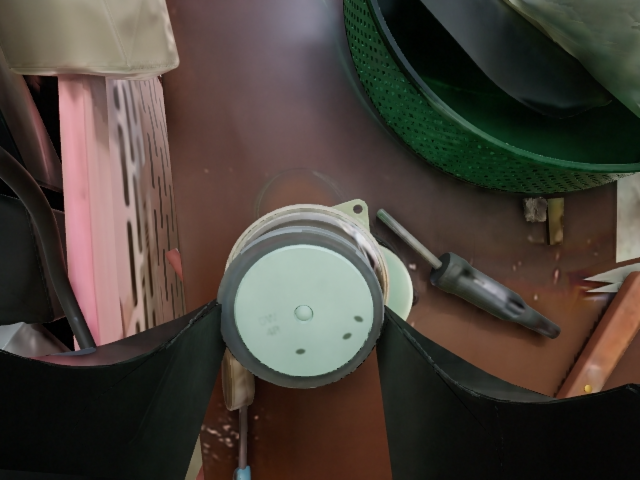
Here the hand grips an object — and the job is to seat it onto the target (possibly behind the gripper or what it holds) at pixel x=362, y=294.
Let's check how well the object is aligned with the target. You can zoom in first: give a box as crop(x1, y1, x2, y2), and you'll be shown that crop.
crop(160, 130, 500, 470)
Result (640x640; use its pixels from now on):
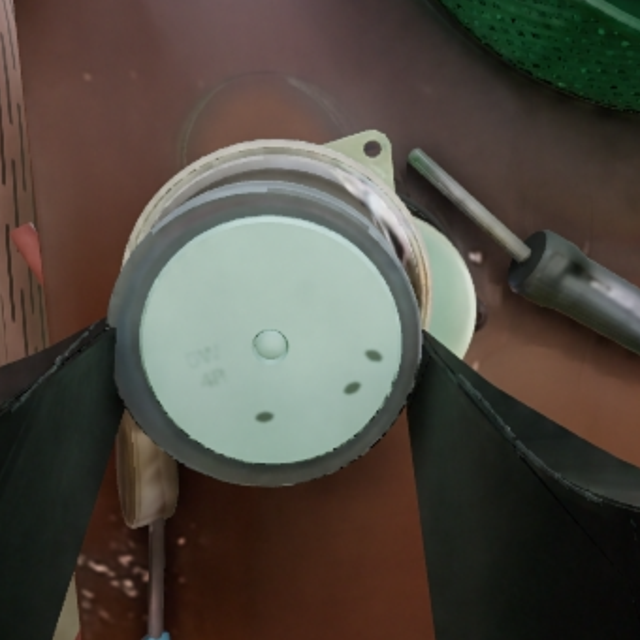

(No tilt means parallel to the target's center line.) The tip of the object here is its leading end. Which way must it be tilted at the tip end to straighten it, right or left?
left

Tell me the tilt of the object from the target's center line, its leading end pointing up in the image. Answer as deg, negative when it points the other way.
12

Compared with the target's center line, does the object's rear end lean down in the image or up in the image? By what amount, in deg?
12 degrees down

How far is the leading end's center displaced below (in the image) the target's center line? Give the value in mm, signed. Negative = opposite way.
-7.3

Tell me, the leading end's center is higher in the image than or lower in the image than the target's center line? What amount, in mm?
7.3 mm higher
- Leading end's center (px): [277, 291]
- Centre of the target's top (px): [380, 309]
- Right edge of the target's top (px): [477, 309]
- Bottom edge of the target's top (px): [380, 408]
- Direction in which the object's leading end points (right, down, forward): [0.01, -0.18, 0.98]
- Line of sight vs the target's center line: 11 degrees
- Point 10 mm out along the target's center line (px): [386, 314]
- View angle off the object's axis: 18 degrees
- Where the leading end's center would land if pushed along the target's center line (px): [277, 283]
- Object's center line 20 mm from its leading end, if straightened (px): [277, 300]
